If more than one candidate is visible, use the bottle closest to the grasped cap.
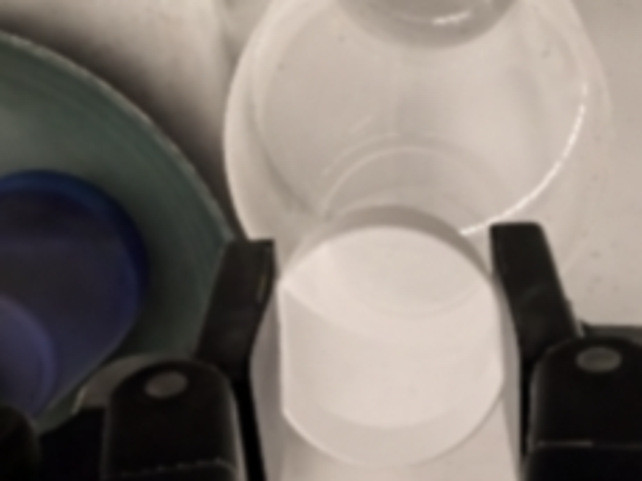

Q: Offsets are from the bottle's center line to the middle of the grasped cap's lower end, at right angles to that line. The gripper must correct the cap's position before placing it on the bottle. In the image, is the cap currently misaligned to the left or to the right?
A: To the left

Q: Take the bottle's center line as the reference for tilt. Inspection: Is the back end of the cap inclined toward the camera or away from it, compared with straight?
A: The back end is inclined 13° toward the camera.

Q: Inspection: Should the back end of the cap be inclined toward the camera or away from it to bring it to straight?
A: The back end should be inclined 13° away from the camera.
